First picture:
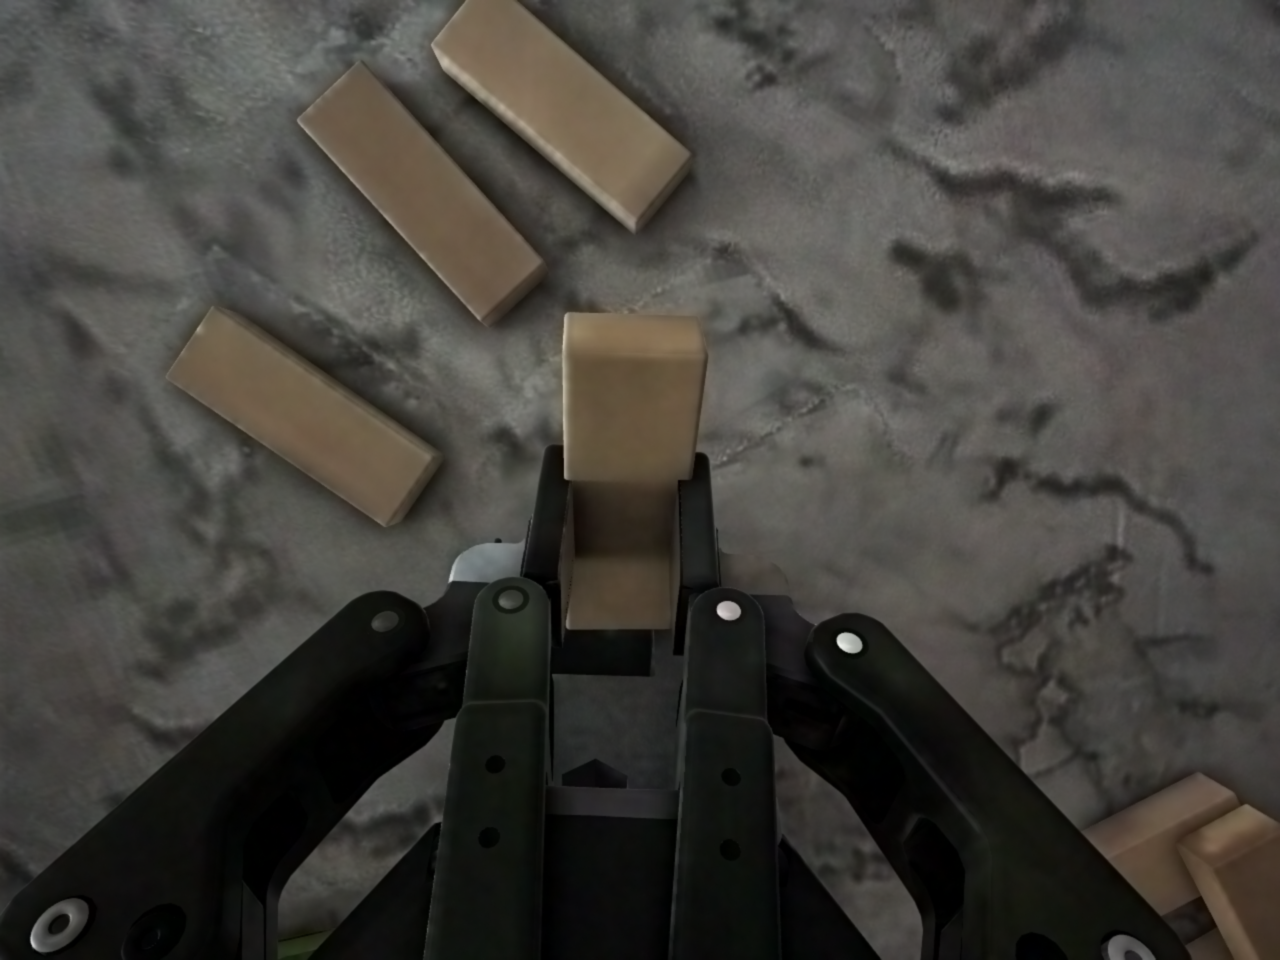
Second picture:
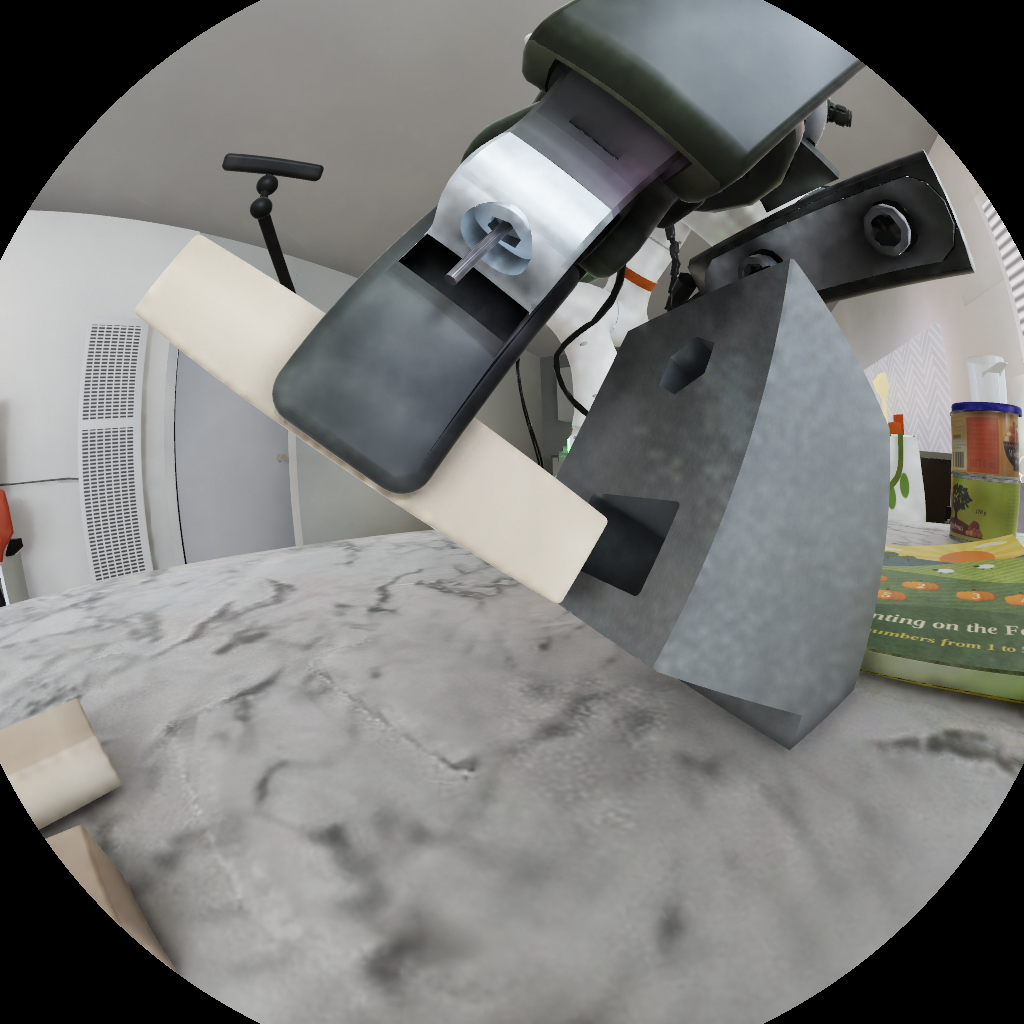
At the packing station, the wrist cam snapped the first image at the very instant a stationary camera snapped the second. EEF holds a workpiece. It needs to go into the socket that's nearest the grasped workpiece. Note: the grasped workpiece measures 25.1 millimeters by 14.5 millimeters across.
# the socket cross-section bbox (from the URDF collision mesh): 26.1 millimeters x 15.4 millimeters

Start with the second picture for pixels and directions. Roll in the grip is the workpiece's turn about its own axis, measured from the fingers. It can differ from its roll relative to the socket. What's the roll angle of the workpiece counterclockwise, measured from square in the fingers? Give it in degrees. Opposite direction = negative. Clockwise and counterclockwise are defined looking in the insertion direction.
4
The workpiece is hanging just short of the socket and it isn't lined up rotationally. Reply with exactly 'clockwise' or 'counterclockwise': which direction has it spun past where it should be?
counterclockwise
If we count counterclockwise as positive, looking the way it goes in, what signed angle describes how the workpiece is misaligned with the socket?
3°
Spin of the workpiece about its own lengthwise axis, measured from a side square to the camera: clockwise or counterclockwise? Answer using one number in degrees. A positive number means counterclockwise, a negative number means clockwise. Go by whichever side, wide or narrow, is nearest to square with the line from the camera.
7
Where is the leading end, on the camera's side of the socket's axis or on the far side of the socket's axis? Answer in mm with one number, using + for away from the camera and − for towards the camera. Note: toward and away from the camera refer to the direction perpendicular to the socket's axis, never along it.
3.3
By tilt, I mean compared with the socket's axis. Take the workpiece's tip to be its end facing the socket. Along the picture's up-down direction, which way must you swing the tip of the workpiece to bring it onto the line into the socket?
Upward
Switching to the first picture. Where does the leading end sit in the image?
(618, 607)
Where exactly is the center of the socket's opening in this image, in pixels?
(600, 650)
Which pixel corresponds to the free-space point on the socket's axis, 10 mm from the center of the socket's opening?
(601, 620)
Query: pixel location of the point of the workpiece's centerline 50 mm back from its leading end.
(628, 444)
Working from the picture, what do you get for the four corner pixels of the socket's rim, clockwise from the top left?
(549, 625), (653, 628), (655, 676), (543, 673)
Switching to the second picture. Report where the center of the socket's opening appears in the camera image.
(612, 536)
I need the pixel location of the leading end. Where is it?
(549, 550)
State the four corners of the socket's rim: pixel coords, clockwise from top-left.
(593, 492), (681, 501), (637, 597), (559, 560)
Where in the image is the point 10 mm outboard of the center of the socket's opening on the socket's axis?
(567, 509)
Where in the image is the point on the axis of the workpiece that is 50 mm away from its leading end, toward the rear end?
(296, 376)
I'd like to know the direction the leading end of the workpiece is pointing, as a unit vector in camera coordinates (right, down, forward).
[0.78, 0.54, 0.32]
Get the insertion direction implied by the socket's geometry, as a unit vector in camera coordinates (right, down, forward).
[0.83, 0.45, 0.33]
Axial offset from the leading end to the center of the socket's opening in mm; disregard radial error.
7.6 mm
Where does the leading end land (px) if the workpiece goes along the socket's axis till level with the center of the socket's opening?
(583, 567)
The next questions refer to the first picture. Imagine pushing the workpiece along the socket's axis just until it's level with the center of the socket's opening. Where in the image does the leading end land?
(617, 629)
